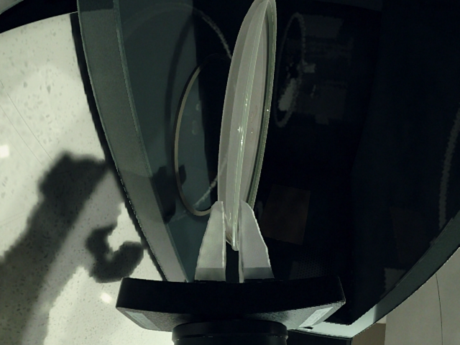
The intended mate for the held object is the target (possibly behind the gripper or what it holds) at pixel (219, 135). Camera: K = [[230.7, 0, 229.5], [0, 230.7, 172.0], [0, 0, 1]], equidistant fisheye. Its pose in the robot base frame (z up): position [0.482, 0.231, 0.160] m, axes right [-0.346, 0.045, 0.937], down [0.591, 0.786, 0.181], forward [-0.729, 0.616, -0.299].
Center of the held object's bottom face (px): (248, 120)
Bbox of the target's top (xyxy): [174, 53, 243, 215]
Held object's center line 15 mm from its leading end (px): (261, 122)
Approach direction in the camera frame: [-0.94, -0.18, 0.30]
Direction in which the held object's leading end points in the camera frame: [-0.97, -0.16, 0.17]
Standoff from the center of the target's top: 28.8 mm
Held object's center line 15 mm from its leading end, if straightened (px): (260, 122)
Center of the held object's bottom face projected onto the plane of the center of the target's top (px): (224, 117)
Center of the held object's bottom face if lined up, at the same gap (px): (243, 139)
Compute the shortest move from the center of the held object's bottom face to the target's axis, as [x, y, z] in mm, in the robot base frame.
[18.7, 14.4, 0.0]
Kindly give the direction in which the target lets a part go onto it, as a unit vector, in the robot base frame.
[0.00, 0.00, -1.00]
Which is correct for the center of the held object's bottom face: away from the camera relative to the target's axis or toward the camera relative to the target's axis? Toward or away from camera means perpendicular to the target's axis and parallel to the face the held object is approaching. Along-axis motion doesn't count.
Away
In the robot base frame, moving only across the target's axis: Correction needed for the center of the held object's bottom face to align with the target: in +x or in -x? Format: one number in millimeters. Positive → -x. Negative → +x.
-18.7
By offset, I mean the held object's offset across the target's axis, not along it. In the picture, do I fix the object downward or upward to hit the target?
Fix it downward in the picture.
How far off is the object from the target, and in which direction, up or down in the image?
21.7 mm up
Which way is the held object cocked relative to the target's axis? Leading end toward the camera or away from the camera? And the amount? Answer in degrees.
Toward, 8°
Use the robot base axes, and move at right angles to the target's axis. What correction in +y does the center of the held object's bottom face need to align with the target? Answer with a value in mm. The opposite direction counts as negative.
14.4
